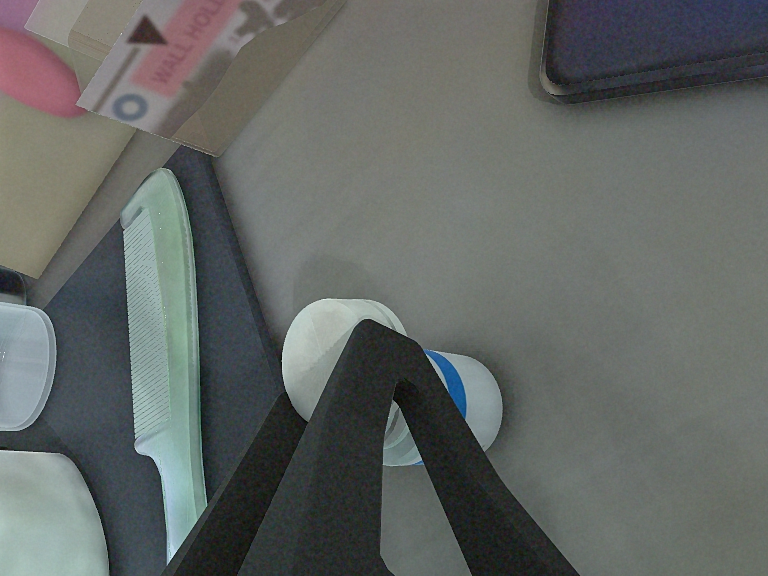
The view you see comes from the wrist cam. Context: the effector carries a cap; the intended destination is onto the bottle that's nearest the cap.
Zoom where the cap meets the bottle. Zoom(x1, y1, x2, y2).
zoom(180, 160, 510, 490)
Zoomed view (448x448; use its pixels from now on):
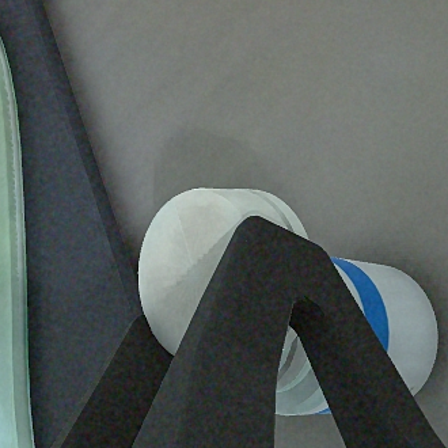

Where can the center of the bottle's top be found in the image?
(250, 330)

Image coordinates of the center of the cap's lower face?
(248, 274)

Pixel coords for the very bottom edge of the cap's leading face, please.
(246, 360)

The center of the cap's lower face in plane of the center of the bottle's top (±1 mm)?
No

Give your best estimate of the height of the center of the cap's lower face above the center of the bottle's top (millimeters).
9.2

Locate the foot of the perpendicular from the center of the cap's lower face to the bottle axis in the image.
(213, 328)

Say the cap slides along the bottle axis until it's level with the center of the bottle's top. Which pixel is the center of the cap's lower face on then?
(284, 279)

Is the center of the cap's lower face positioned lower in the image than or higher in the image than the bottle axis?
Higher

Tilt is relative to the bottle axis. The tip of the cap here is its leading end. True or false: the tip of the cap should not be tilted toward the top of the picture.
True

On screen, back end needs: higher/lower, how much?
Higher, 6°

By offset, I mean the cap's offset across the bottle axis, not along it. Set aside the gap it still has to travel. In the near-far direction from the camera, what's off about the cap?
It's too near the camera.

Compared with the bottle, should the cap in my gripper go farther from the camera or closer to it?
It should go farther from the camera.
